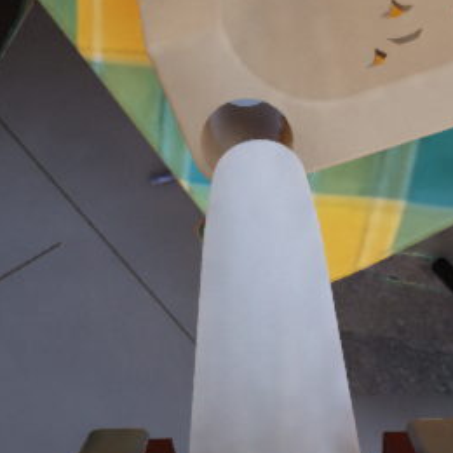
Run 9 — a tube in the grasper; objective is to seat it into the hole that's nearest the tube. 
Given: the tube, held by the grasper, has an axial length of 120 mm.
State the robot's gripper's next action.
Shift the tube 1.9 mm left. Then slide it straight in.
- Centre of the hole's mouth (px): (246, 143)
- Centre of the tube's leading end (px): (259, 182)
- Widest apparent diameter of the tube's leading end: 94 px
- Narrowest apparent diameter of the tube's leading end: 85 px
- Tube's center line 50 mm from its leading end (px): (270, 386)
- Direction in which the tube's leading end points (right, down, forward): [-0.01, -0.61, 0.79]
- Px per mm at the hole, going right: 5.7
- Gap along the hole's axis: 14.6 mm
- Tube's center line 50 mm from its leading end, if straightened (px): (266, 396)
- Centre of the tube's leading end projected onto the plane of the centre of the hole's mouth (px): (257, 141)
